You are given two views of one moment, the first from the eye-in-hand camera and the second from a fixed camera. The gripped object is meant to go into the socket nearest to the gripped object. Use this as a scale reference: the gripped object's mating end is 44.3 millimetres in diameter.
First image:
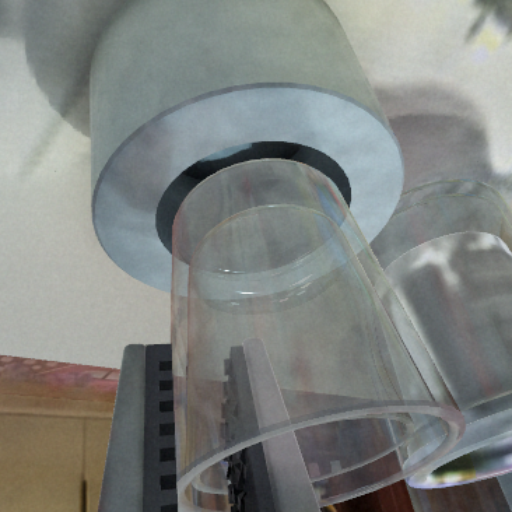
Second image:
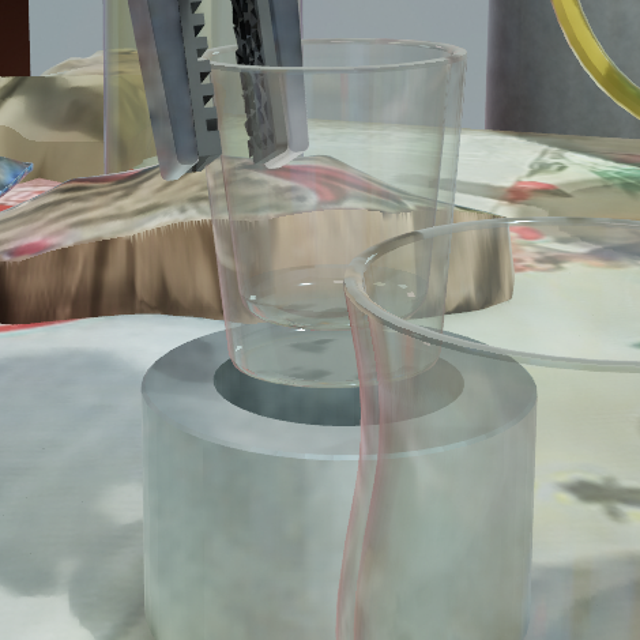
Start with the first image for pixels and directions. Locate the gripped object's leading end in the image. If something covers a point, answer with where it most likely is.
(259, 222)
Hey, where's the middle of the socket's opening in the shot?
(256, 217)
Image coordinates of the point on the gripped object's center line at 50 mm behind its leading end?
(313, 438)
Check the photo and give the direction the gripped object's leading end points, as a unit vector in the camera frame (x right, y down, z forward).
[-0.22, -0.78, 0.59]
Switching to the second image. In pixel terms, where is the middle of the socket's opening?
(338, 378)
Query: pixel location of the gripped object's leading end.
(334, 358)
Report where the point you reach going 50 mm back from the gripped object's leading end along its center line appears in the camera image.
(329, 84)
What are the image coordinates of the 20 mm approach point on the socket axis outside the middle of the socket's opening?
(339, 271)
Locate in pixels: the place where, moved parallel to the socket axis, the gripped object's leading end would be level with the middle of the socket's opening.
(334, 375)
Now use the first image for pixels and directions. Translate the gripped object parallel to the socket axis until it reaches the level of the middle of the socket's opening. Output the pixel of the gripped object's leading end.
(256, 211)
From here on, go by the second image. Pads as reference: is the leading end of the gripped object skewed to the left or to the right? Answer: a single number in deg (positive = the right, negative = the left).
-3
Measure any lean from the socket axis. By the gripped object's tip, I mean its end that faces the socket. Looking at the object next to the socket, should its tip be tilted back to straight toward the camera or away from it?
Its tip should be tilted back away from the camera.
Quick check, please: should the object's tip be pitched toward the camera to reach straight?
No
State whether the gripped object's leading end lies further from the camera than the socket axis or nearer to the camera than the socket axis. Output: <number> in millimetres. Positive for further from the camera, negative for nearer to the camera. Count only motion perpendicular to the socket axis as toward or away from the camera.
1.7
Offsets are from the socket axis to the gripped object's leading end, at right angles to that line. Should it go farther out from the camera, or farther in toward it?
Farther in toward the camera, 1.7 mm.
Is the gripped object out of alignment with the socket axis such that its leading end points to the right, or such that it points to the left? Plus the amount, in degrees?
Right, 1 degree
